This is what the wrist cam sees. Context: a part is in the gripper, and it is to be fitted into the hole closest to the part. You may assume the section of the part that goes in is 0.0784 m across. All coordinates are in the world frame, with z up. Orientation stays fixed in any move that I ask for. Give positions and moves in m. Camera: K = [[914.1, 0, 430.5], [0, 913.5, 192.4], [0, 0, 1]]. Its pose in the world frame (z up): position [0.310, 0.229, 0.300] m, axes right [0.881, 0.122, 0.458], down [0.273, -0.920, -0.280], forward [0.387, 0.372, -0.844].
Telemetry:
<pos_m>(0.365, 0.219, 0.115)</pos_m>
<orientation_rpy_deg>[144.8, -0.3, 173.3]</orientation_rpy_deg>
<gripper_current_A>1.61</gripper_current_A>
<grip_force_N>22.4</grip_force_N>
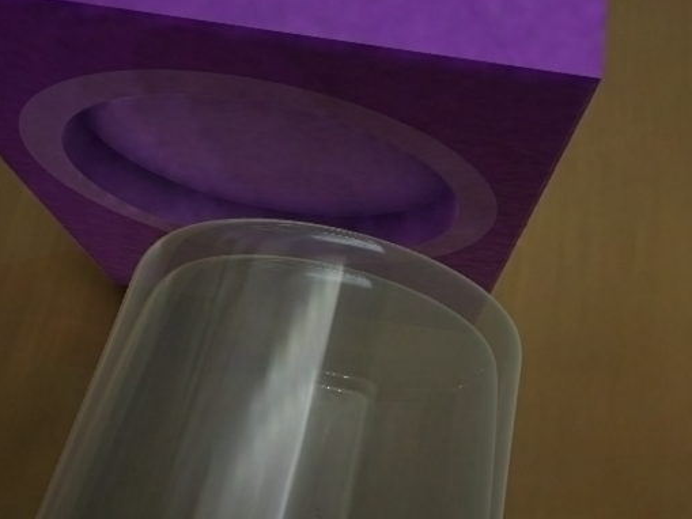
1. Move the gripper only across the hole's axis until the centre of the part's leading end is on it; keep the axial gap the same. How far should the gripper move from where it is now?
(-0.017, 0.000, -0.007)
